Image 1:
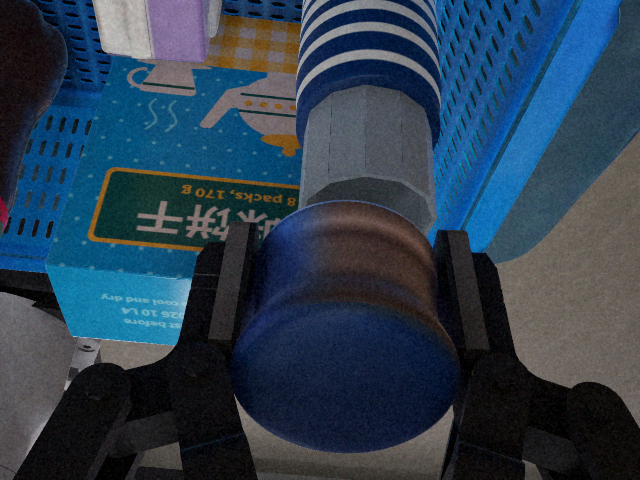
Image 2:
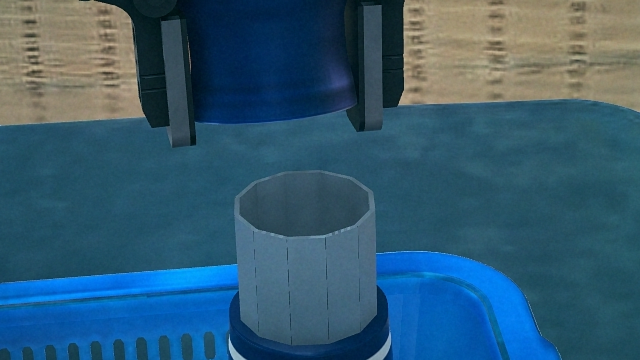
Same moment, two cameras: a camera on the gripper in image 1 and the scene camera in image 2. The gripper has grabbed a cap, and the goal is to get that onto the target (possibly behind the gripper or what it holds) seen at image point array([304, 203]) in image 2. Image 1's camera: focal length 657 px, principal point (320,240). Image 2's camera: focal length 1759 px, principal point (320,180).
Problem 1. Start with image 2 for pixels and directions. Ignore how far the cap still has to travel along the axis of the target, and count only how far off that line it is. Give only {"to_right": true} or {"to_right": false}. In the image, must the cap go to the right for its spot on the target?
{"to_right": true}
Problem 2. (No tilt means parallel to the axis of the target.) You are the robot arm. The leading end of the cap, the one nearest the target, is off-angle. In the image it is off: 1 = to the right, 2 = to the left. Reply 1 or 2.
1
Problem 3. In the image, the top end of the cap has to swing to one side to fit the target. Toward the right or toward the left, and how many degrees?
Toward the right, 3°
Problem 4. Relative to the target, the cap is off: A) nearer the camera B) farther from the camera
B
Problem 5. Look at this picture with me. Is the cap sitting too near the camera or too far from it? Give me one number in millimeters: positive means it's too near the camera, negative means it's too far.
-8 mm
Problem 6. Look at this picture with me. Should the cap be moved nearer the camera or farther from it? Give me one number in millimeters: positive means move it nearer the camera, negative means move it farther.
+8 mm
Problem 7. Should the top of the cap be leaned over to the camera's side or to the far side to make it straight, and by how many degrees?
To the camera's side, 18 degrees.
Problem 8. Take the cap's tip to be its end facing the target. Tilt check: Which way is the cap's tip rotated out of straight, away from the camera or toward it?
The tip is rotated 18° toward the camera.
